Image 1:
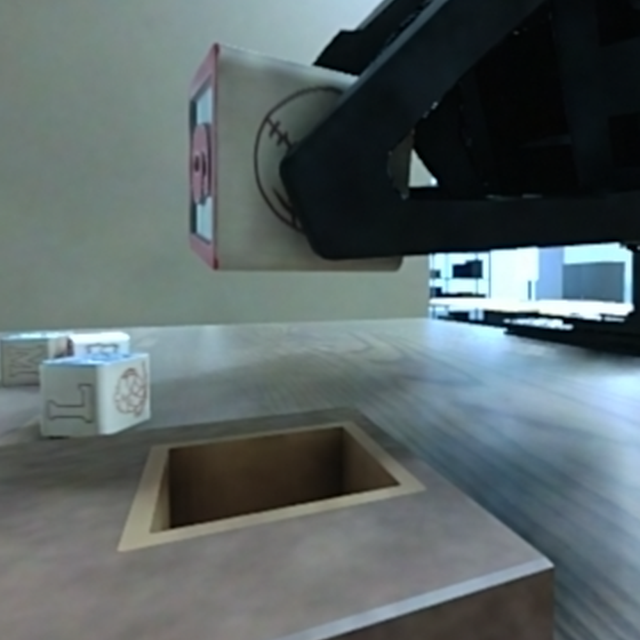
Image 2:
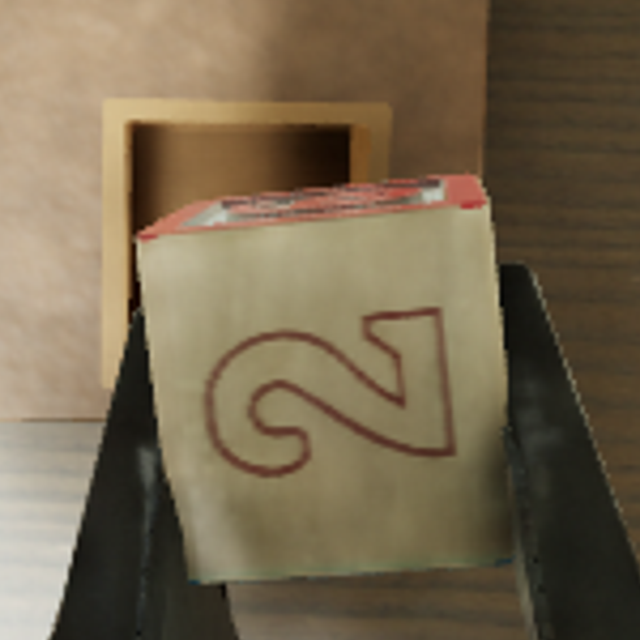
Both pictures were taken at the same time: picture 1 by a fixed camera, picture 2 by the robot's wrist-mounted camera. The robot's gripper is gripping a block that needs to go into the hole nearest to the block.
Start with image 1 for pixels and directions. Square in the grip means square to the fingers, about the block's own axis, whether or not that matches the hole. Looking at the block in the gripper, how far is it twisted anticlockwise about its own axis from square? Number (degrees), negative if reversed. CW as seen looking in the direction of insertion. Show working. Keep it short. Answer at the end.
Across its leading end, its midline runs from [199, 260] to [365, 263]
Square in the fingers, that would run from [200, 260] to [364, 263]
So it's rolled about 2° clockwise
Answer: -2

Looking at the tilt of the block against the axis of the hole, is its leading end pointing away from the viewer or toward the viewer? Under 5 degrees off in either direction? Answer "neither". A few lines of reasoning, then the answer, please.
If it were straight, the block would be seen about 93° from end-on
It's seen about 83° from end-on
Its tail end leans 93 - 83 = 10° toward the viewer, so its leading end points away from the viewer
Answer: Away

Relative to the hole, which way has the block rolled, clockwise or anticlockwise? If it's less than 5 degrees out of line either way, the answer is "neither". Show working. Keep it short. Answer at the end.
Across its leading end, its midline runs from [199, 260] to [365, 263]
Matched to the hole, that would run from [198, 258] to [369, 264]
So it's rolled about 8° anticlockwise
Answer: Anticlockwise

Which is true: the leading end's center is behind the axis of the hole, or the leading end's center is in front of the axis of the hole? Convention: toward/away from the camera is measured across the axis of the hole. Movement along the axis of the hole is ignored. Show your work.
Leading end at [290, 261], hole at [272, 464]
Gap along the axis ≈ 33.2 mm
Pushed straight in, it lands at [292, 443]
Its miss has a component of 19.6 px away from the viewer
Scale that way ≈ 2.01 px/mm
Offset = 19.6 / 2.01 = 9.8 mm
Answer: Behind

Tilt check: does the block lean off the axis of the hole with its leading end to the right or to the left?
Left
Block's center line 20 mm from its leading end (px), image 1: [294, 146]
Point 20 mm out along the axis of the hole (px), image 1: [271, 341]
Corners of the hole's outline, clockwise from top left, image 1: [168, 448], [342, 425], [402, 485], [148, 534]
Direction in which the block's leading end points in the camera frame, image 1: [-0.09, 0.98, 0.19]
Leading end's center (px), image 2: [347, 329]
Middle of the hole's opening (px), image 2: [245, 246]
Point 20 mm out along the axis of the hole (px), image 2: [253, 267]
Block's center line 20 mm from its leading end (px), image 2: [334, 372]
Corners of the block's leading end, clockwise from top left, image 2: [195, 201], [472, 172], [500, 459], [228, 479]
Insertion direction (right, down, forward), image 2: [-0.05, -0.09, 0.99]
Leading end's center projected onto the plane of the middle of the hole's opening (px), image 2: [315, 283]
